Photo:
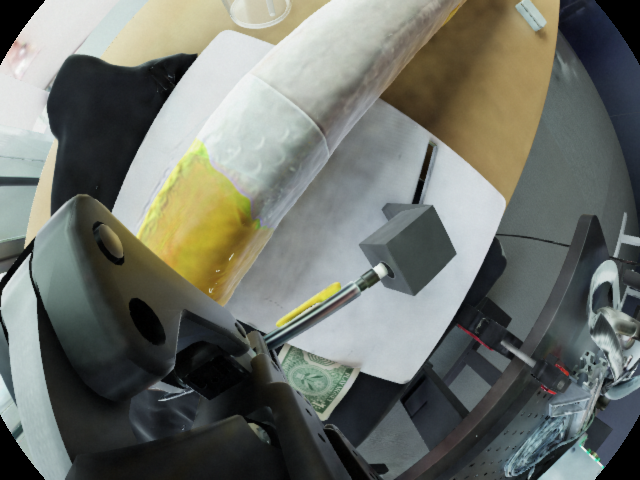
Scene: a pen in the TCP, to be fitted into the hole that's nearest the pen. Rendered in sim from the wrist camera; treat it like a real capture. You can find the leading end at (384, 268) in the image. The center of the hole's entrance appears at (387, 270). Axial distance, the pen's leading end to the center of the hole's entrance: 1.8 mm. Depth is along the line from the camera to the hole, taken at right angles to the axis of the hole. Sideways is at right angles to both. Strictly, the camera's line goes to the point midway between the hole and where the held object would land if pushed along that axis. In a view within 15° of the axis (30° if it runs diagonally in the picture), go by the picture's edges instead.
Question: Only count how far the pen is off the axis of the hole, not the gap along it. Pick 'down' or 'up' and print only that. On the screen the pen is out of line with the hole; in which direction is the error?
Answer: up
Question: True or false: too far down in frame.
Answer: False
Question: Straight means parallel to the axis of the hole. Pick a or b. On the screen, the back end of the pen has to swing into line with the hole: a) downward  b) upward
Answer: a
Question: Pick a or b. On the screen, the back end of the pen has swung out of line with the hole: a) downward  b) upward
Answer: b
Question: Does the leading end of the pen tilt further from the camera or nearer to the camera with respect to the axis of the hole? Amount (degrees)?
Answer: nearer, 6 deg
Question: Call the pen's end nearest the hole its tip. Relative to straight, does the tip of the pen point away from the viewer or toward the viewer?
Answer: toward
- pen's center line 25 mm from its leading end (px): (341, 297)
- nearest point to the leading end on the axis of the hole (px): (384, 272)
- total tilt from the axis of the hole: 7 deg
